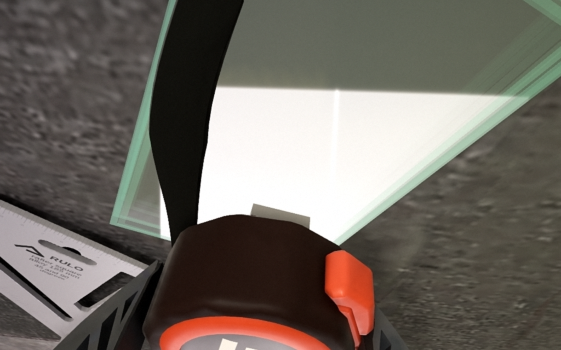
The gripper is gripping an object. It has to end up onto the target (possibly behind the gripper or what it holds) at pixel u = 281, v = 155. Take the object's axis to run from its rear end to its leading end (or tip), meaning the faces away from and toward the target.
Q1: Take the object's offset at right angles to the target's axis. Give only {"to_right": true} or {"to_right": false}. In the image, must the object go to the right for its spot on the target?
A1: {"to_right": true}

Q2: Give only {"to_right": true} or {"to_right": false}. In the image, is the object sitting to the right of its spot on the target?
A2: {"to_right": false}

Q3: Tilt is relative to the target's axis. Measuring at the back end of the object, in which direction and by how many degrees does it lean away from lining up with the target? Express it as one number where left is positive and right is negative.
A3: +1.6°

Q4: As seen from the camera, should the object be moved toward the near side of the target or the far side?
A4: near

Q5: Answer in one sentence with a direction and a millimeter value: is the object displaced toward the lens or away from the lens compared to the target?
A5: It is displaced 4.2 mm away from the lens.

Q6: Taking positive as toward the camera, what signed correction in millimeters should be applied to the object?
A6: +4.2 mm

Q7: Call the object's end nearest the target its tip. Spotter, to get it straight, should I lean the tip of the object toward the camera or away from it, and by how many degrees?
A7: Toward the camera, 7.0°

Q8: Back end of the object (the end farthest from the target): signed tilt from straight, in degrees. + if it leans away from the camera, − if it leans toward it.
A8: -7.0°

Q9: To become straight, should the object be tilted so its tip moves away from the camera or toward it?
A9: It should be tilted so its tip moves toward the camera.
